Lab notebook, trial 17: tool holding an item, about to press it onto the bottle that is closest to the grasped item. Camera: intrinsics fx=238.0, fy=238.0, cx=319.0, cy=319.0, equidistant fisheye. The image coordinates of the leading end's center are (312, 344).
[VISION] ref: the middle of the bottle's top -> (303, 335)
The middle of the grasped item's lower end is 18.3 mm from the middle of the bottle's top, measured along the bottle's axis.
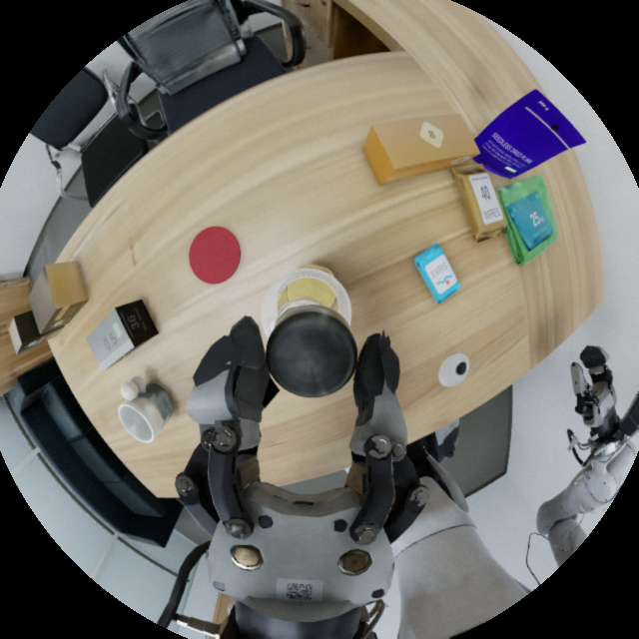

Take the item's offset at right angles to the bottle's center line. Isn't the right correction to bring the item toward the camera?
No

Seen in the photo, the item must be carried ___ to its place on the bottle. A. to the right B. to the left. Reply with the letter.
B

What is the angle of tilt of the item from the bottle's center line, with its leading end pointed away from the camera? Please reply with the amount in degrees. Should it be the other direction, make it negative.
-1
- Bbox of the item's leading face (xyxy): [272, 304, 354, 380]
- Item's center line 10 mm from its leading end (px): (312, 352)
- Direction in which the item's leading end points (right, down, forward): [0.01, -0.26, 0.97]
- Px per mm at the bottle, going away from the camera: 1.6
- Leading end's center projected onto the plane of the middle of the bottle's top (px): (313, 333)
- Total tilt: 1°
